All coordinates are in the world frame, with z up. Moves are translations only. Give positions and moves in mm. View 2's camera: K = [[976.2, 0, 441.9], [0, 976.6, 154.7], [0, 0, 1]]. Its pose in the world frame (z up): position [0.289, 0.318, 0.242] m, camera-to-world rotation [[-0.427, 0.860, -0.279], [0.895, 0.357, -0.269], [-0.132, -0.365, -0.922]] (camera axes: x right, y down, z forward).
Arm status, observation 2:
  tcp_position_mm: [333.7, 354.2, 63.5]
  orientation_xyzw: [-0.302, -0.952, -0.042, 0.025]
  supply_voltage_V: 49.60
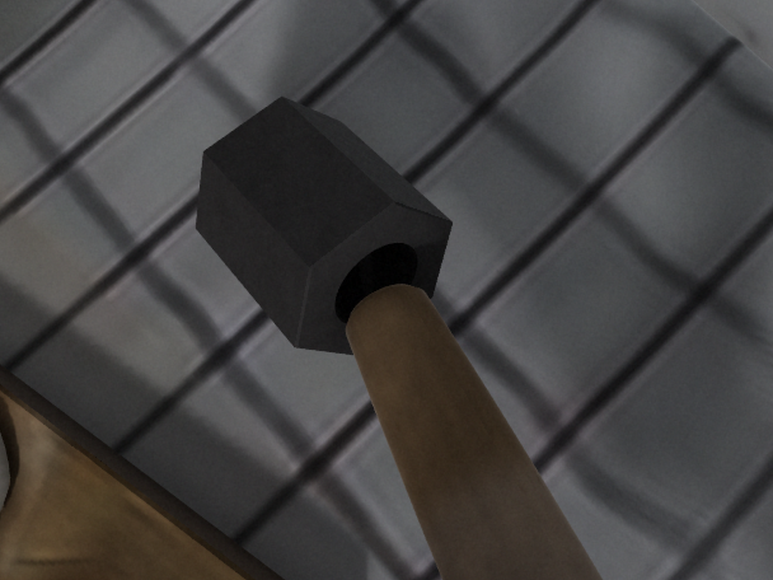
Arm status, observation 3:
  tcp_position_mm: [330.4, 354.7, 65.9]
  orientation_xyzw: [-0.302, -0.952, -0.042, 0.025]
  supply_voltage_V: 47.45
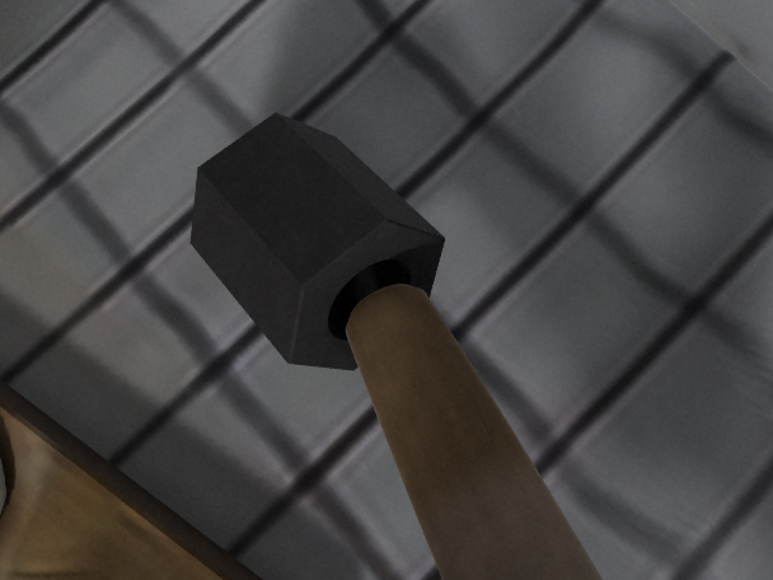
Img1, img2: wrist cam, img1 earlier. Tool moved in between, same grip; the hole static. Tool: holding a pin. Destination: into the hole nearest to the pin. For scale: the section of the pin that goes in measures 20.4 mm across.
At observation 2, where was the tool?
[333.7, 354.2, 63.5]
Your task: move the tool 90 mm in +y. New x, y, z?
[330.4, 444.7, 65.9]
